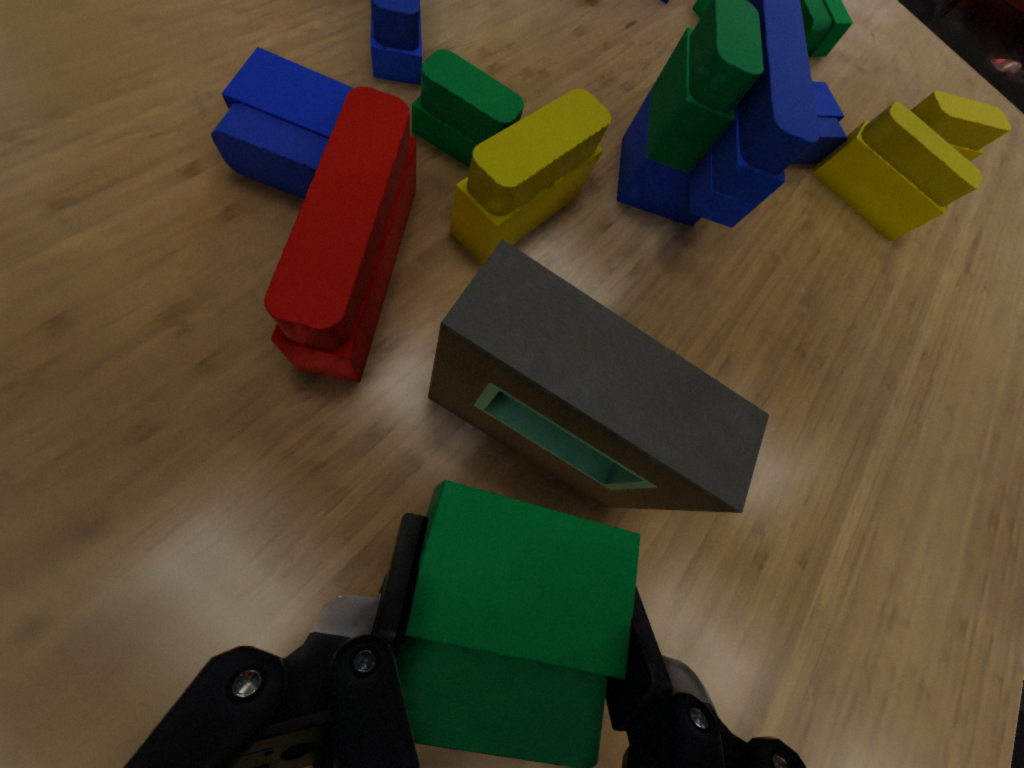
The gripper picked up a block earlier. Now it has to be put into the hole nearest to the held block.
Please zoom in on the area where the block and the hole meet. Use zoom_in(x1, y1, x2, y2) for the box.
zoom_in(270, 110, 850, 690)
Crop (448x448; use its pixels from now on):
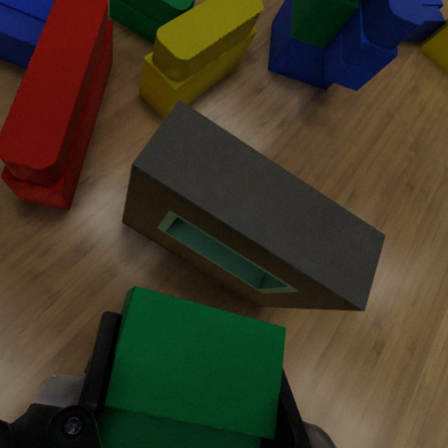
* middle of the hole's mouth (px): [221, 256]
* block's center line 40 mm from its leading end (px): [179, 416]
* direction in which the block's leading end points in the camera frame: [0.23, -0.90, 0.38]
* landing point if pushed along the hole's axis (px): [232, 247]

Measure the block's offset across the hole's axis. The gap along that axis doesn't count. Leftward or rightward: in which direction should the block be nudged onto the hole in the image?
Leftward

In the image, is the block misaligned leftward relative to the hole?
No

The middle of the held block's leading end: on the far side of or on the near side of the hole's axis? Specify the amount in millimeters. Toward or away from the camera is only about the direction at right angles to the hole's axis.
near side, 20.5 mm

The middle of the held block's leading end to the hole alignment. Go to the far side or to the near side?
far side

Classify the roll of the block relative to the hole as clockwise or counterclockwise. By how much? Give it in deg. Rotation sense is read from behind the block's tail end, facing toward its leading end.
clockwise, 1°

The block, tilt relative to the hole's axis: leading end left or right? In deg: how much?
left, 15°

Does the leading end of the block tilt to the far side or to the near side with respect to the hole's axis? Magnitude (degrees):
near side, 1°
